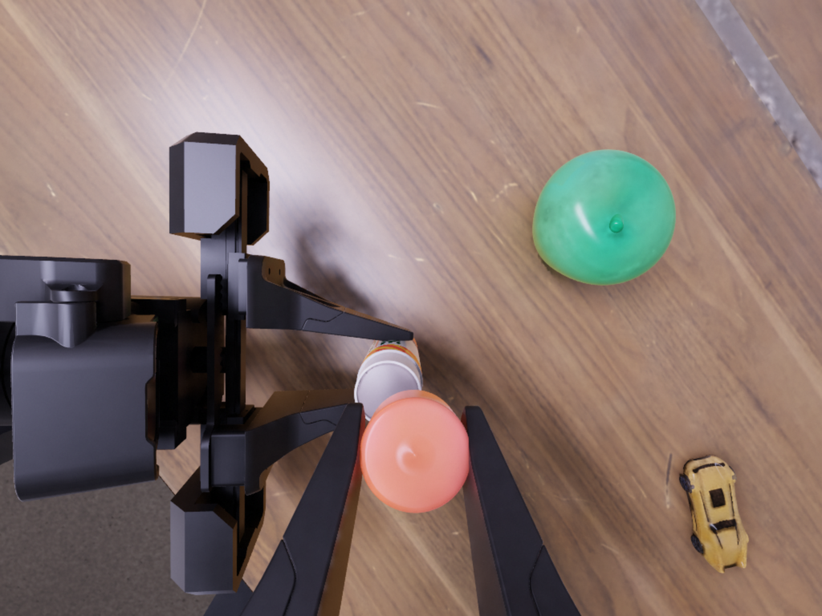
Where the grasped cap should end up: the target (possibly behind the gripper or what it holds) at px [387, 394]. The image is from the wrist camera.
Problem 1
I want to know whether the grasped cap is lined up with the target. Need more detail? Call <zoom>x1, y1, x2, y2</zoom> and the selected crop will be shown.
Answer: <zoom>280, 340, 470, 530</zoom>
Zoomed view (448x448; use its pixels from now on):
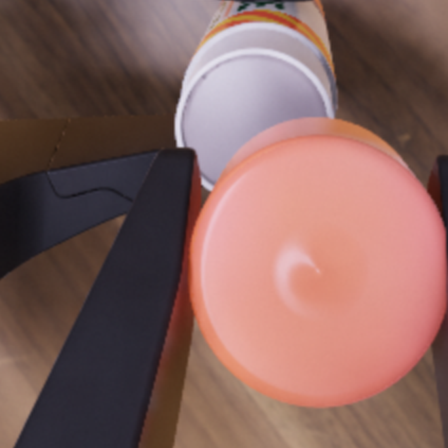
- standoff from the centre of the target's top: 29.1 mm
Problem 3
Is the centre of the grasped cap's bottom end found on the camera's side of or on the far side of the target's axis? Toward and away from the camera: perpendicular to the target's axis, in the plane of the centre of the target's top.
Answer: far side
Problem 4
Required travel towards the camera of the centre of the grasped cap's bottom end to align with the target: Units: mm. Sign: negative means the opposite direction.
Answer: 4.4
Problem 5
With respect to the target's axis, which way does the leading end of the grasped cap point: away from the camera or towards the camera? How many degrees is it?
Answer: away, 11°
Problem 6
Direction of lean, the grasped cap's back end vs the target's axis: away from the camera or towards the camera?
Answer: towards
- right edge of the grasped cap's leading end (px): x=425, y=231
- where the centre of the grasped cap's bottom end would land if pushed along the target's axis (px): x=312, y=157
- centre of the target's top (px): x=255, y=127
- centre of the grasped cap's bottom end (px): x=316, y=227
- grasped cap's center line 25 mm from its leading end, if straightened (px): x=322, y=320
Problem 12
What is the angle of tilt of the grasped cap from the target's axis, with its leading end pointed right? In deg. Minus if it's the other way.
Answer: 1
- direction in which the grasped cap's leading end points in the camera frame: [-0.01, 0.12, 0.99]
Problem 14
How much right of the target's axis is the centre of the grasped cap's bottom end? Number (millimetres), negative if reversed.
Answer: 8.9
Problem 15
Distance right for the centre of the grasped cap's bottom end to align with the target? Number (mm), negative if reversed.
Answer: -8.9
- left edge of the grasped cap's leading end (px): x=206, y=224
